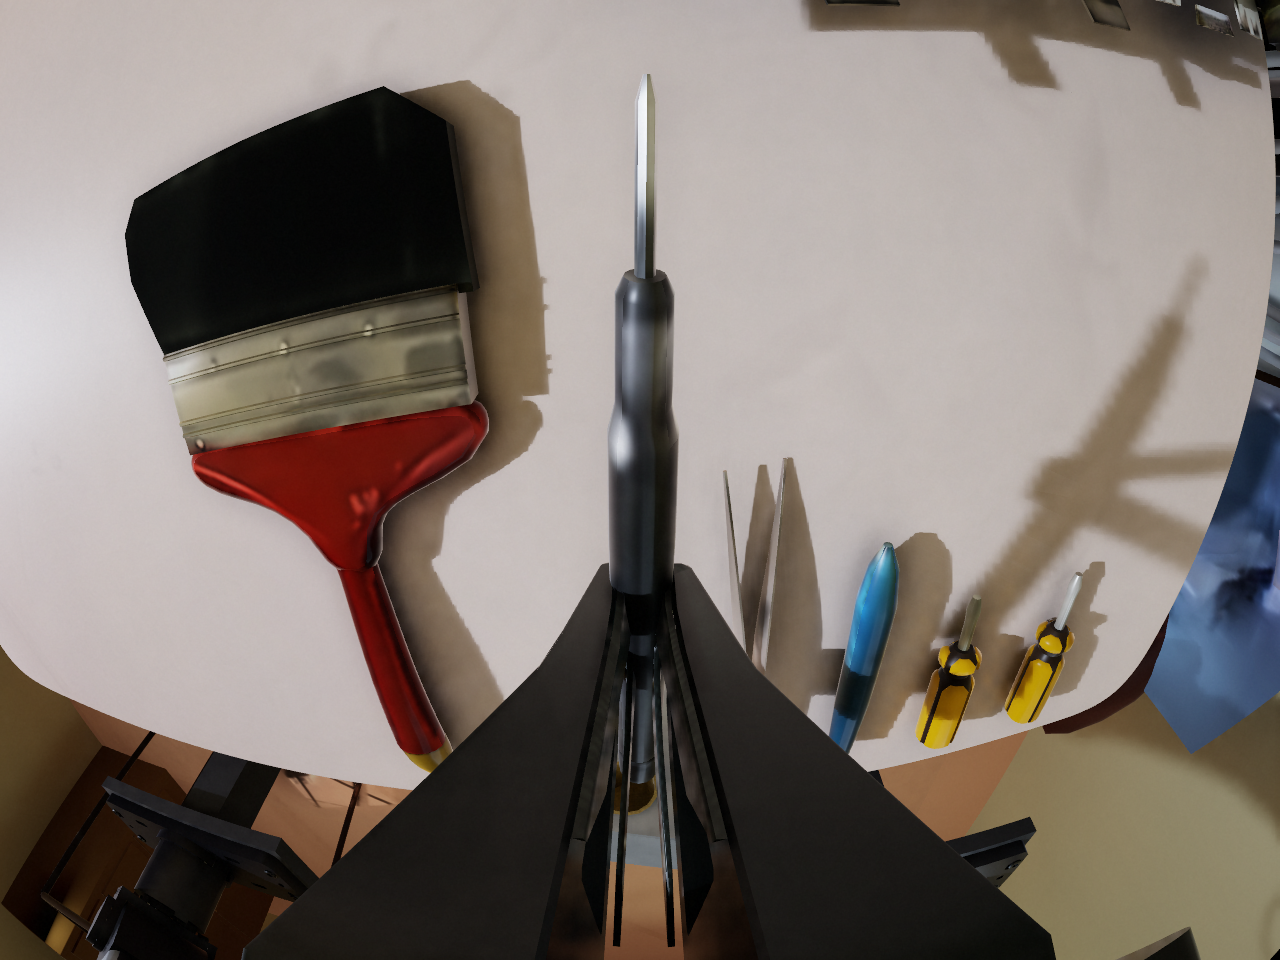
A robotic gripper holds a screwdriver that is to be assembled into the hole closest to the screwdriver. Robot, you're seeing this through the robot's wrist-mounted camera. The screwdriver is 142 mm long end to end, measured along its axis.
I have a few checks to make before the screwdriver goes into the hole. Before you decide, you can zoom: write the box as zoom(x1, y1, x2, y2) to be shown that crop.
zoom(530, 660, 770, 900)
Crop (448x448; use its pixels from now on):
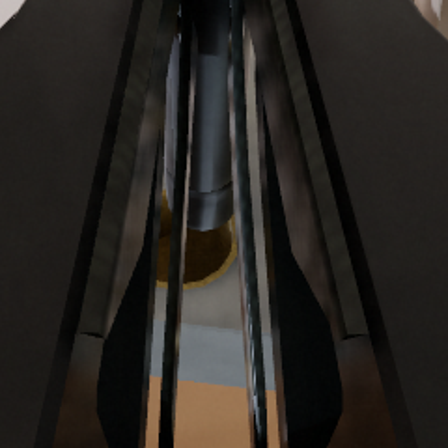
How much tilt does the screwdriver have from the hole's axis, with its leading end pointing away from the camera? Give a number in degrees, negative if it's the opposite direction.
13
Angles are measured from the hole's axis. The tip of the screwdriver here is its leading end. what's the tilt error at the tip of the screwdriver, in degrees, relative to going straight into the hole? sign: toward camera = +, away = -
-13°
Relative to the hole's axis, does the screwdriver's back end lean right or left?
Right
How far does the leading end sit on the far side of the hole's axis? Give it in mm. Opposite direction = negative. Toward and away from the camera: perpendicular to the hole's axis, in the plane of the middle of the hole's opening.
2
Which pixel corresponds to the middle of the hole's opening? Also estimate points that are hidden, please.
(180, 237)
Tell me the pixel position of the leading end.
(203, 196)
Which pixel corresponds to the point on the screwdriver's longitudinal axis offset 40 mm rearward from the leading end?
(204, 48)
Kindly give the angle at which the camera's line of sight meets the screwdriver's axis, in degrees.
24°
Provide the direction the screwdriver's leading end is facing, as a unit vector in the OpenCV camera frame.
[-0.01, 0.79, 0.61]
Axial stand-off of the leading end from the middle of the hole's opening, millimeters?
6 mm
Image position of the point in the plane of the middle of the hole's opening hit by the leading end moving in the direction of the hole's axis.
(205, 222)
